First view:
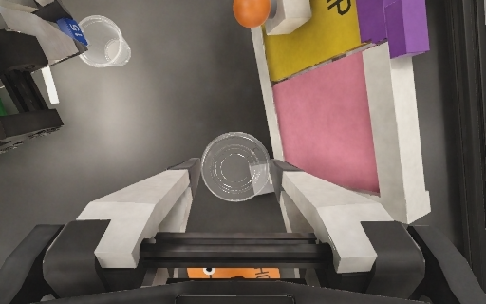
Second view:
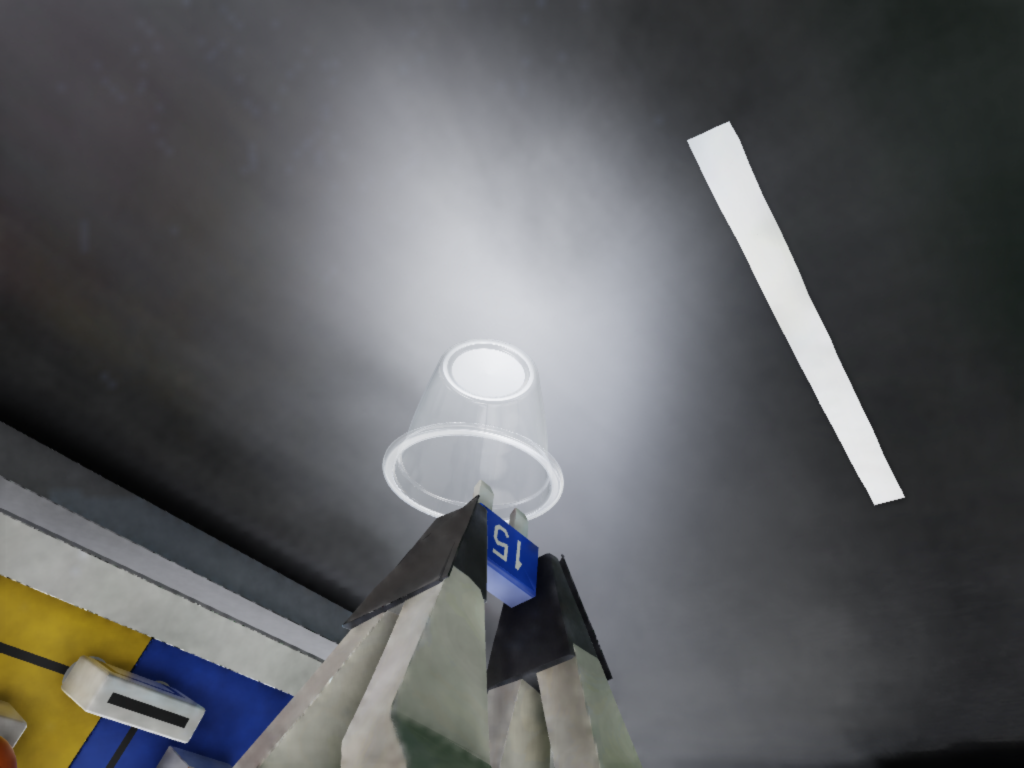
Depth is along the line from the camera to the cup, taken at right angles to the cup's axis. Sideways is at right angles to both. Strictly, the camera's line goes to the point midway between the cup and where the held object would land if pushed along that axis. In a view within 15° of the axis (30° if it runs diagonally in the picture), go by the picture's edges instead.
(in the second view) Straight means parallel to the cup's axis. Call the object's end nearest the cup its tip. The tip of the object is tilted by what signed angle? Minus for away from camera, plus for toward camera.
-12°
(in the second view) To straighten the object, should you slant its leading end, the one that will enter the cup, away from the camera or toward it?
toward
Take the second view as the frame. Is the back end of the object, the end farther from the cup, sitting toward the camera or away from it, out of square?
Toward the camera
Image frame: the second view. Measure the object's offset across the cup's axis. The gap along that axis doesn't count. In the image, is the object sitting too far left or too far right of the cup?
Right
